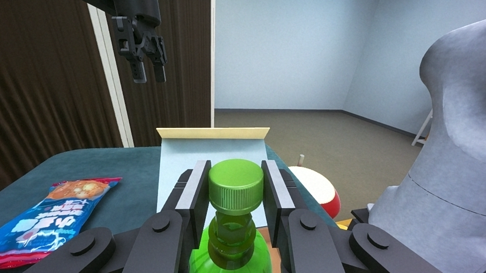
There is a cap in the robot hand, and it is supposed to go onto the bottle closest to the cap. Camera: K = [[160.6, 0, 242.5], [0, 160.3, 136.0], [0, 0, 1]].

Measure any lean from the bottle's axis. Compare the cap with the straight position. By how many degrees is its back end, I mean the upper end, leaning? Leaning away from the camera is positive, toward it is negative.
+5°

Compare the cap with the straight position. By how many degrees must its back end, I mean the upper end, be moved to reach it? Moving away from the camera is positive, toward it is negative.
-5°

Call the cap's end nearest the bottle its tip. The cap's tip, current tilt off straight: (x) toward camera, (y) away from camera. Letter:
x

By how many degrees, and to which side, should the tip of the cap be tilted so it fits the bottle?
4° to the left

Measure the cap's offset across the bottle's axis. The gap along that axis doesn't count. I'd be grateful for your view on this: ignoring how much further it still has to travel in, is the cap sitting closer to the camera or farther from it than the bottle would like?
closer

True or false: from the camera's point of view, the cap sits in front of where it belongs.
True
